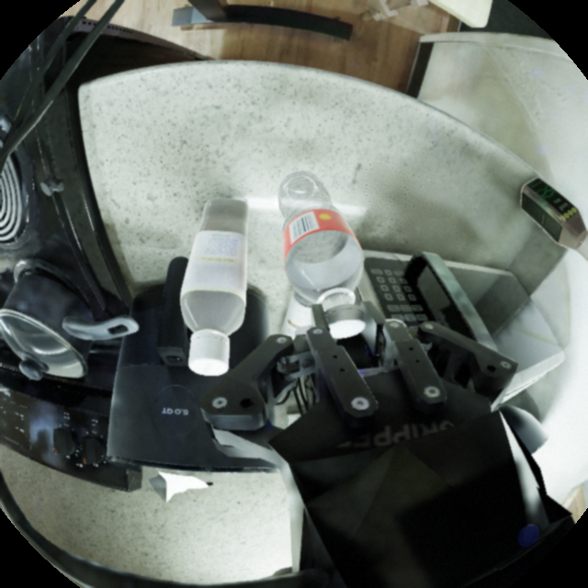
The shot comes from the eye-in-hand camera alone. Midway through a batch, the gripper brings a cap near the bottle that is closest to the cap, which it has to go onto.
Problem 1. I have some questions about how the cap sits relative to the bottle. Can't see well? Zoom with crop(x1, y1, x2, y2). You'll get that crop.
crop(290, 250, 390, 350)
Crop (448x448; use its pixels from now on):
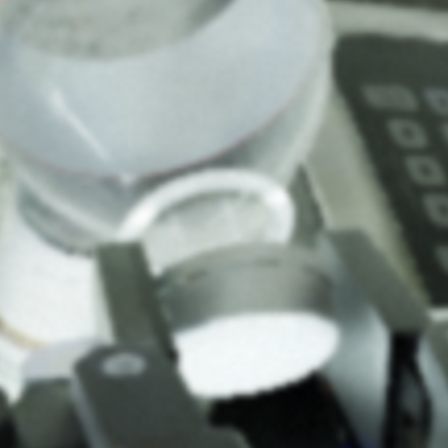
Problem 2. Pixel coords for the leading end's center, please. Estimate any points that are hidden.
[234, 289]
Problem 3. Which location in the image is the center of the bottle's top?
[220, 284]
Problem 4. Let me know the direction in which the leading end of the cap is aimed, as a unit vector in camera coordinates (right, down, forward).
[-0.06, -0.83, 0.55]
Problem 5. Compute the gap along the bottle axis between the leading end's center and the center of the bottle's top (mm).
4.7
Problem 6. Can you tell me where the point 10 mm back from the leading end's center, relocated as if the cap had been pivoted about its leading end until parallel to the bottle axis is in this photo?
[251, 345]
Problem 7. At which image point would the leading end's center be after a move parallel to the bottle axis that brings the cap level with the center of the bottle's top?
[227, 265]
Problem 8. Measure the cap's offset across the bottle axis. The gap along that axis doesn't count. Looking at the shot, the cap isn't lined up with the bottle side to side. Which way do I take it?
Left
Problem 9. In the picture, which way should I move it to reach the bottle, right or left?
left
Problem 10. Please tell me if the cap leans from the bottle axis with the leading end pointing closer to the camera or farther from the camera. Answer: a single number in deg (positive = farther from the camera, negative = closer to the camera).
-6
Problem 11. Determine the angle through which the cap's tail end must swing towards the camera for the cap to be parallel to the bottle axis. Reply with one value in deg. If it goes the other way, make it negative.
+6
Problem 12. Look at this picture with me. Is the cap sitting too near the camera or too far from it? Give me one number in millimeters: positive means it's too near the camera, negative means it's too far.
+4.5 mm
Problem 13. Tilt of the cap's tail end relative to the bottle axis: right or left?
left
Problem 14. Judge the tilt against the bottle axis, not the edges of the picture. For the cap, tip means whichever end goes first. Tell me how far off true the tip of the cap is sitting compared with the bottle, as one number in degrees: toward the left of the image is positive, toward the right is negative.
-6°
